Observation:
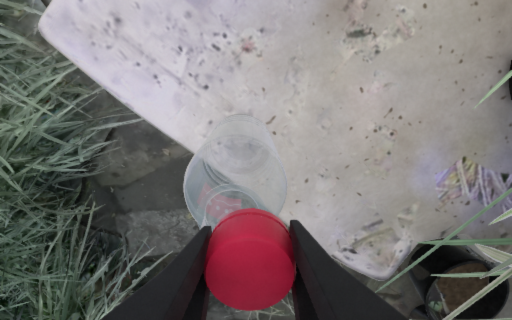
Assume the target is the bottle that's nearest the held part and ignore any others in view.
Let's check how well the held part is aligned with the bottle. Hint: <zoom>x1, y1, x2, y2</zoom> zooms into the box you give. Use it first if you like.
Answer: <zoom>160, 150, 330, 320</zoom>
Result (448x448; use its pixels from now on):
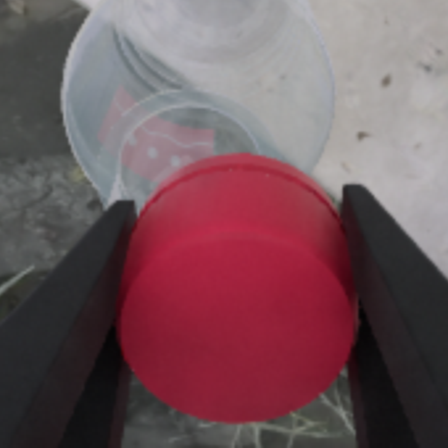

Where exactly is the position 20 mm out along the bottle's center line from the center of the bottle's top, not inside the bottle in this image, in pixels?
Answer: (174, 303)

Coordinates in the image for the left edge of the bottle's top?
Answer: (103, 220)

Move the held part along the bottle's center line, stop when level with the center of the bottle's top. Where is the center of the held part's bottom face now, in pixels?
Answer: (238, 224)

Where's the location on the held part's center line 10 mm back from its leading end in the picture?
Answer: (237, 292)

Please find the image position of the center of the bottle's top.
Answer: (183, 224)

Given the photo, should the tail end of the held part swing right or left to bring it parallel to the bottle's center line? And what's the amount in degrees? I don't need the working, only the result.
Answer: 1° right

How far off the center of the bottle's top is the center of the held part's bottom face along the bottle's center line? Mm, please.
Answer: 7 mm

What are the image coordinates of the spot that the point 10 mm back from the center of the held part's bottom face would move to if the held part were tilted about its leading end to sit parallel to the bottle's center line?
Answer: (239, 289)

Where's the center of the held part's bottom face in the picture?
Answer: (239, 248)

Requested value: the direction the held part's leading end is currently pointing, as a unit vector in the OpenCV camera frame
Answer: [0.00, -0.31, 0.95]

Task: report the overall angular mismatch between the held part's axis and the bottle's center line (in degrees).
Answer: 3
